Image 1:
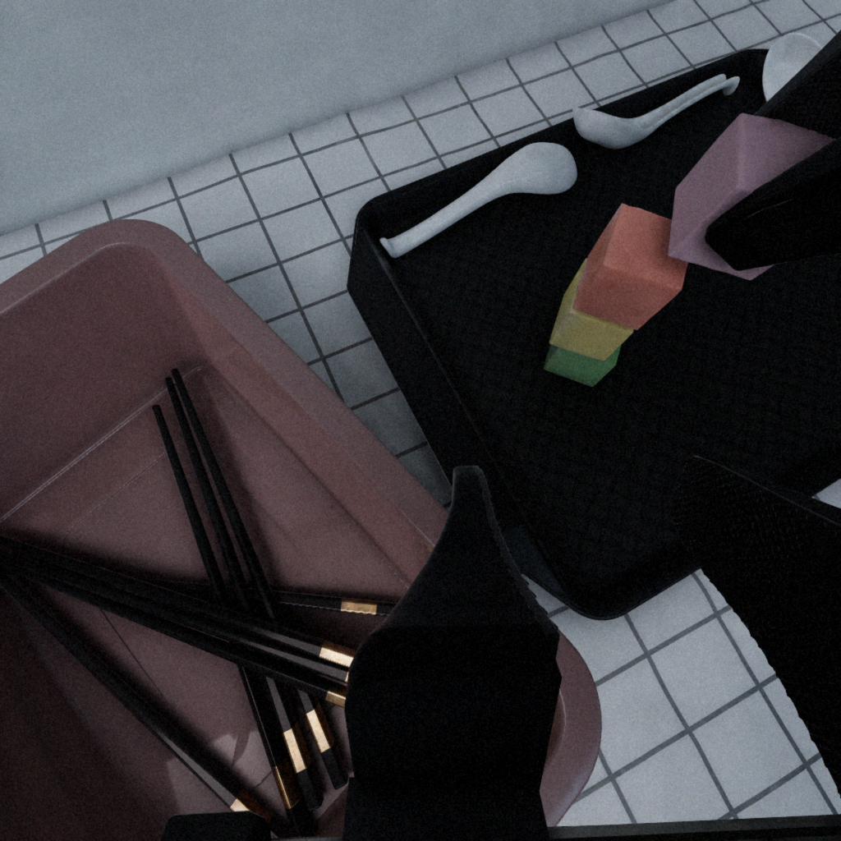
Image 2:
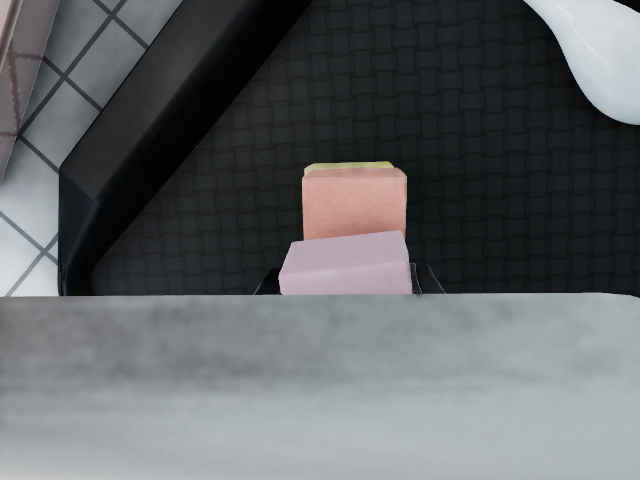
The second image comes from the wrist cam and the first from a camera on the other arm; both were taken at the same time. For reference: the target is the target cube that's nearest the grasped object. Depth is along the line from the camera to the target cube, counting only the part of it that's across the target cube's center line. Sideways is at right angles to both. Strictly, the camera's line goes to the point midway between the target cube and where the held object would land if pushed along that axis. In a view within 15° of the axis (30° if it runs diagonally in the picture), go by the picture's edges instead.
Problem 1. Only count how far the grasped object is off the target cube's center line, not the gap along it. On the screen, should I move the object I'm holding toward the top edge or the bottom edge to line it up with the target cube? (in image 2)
top

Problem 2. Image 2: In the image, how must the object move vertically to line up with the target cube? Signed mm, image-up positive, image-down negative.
+16.4 mm

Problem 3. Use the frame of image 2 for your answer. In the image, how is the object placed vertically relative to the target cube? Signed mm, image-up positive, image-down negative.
-16.4 mm

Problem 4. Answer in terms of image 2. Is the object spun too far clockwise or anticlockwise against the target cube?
anticlockwise

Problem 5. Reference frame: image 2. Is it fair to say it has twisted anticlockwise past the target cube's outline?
Yes

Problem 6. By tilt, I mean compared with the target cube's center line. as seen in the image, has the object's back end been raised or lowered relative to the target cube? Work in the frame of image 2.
it's been lowered.

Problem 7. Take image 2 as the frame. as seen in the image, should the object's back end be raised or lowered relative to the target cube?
it should be raised.

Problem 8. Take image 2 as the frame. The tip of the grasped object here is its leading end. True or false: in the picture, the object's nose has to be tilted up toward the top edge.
False
